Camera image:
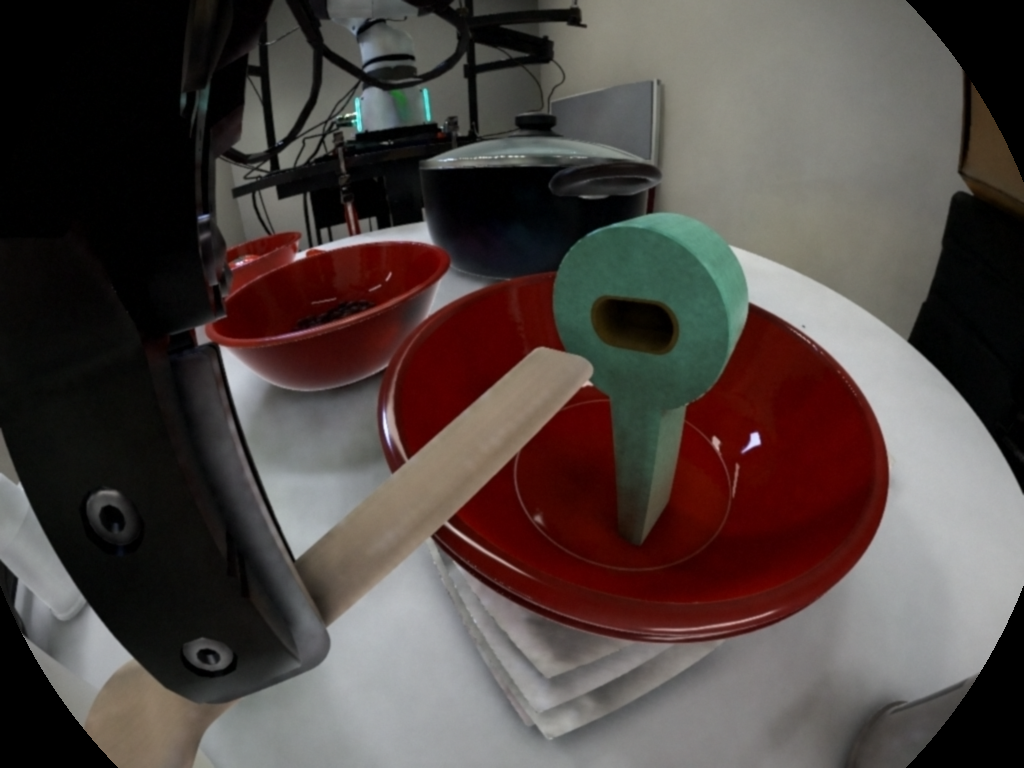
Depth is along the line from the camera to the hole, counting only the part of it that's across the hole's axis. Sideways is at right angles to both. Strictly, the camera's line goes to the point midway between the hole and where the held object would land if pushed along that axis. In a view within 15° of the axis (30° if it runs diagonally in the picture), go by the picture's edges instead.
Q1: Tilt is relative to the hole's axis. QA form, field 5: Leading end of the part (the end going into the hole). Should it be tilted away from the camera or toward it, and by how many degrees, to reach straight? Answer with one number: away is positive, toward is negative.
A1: 9°

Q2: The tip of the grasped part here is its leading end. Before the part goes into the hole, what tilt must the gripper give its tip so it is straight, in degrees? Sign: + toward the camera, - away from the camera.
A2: -9°

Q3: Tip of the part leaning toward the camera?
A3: Yes

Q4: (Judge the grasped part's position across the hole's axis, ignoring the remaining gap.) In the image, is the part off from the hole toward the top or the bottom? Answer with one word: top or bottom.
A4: top

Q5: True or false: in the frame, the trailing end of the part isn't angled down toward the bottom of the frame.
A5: False

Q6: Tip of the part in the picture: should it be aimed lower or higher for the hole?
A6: lower

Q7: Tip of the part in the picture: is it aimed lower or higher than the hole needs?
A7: higher

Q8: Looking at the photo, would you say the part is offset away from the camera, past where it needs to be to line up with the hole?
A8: Yes

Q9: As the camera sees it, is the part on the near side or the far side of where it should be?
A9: the far side
